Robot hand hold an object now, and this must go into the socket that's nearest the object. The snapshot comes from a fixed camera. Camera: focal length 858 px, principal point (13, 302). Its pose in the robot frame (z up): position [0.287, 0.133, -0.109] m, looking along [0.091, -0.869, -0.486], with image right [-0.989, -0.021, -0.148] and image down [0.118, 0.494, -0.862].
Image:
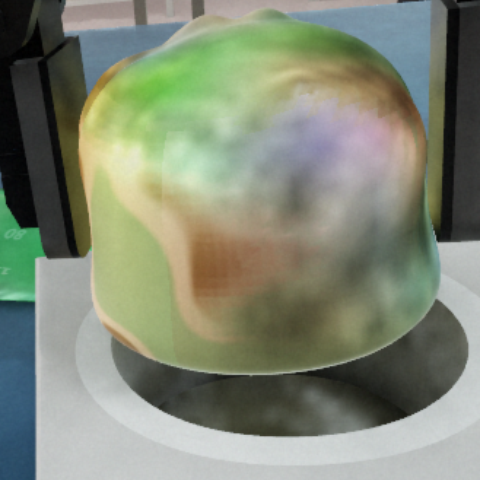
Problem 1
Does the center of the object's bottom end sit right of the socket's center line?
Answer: no

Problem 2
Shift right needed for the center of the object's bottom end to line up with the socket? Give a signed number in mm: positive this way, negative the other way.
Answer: 3.8

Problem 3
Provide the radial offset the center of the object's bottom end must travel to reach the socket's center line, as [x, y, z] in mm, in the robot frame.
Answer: [-2.5, 5.9, 0.0]

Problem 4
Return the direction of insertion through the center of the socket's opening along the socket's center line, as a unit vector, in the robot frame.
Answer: [0.00, 0.00, -1.00]

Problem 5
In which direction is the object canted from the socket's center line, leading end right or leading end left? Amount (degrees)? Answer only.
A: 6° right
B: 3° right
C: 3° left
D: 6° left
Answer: B

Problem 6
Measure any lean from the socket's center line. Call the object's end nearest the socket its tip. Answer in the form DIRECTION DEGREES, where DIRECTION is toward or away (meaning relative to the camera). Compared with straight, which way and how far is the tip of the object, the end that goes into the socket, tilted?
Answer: toward 3

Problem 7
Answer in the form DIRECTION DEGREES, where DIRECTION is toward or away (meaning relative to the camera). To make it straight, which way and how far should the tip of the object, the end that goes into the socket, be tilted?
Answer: away 3

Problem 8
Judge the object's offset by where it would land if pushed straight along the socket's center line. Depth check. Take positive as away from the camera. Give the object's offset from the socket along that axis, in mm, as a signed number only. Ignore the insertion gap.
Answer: +5.2

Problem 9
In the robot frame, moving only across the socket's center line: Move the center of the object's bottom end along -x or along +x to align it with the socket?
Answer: -x

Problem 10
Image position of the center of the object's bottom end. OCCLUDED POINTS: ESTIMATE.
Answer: (258, 296)

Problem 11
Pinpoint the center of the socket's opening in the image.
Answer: (279, 333)

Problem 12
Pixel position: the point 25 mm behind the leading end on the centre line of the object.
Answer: (249, 171)

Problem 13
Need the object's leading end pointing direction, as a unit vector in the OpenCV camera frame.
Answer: [0.18, 0.89, 0.43]

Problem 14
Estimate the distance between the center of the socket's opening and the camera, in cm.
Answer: 16.8 cm

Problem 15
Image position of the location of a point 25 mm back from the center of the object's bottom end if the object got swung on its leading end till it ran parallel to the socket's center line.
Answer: (257, 173)

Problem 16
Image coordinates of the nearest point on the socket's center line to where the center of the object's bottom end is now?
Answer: (279, 310)

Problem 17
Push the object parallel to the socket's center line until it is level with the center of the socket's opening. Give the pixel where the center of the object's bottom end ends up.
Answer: (258, 318)
